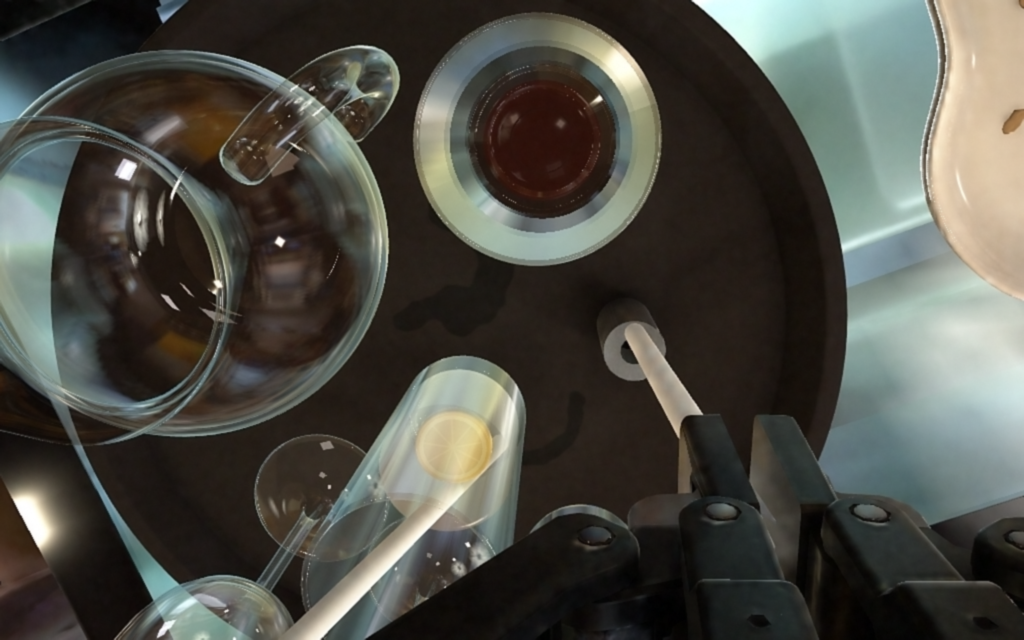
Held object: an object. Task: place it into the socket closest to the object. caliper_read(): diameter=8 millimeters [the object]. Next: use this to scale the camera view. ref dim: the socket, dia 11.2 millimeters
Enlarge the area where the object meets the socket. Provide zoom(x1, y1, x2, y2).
zoom(580, 280, 680, 380)
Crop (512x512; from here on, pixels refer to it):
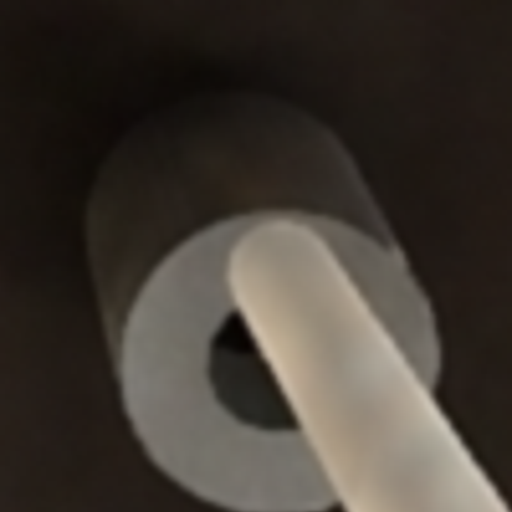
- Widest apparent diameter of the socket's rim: 141 px
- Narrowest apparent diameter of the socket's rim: 134 px
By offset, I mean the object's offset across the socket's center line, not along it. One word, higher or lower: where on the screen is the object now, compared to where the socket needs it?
higher
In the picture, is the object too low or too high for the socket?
It's too high in the picture.
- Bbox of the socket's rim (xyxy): [208, 296, 348, 431]
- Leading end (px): (279, 271)
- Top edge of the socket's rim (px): (280, 295)
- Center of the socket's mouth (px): (278, 364)
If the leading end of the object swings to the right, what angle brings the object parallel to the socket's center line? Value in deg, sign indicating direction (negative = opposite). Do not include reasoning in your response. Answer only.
0
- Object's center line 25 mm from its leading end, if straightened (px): (312, 352)
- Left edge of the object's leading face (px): (227, 271)
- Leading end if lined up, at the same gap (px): (286, 386)
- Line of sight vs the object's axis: 11°
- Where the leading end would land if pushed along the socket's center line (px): (271, 251)
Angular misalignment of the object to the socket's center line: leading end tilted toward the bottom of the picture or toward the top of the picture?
Down
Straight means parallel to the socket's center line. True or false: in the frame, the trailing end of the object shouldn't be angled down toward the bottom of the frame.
False
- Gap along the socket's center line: 0.7 cm
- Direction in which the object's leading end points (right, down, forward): [0.04, -0.15, 0.99]
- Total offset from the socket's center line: 0.9 cm
